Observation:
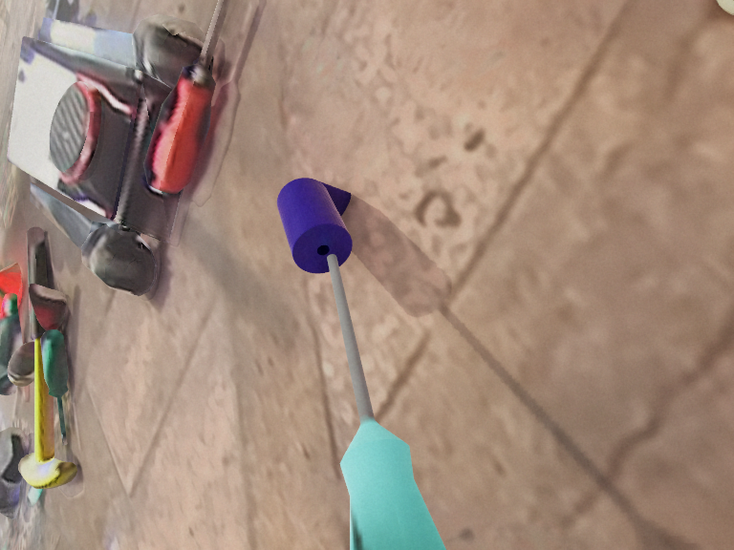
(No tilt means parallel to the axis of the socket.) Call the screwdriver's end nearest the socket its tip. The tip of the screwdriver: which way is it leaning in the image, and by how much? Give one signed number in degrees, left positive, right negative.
-7°
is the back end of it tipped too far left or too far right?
left
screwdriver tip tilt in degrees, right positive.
7
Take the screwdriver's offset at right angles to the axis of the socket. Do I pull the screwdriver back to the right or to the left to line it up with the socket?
left
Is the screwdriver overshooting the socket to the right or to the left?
right
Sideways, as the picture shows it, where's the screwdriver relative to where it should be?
Too far right
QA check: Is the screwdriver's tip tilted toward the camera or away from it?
The tip is tilted 4° away from the camera.
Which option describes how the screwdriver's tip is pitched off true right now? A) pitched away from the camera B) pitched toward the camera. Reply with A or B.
A
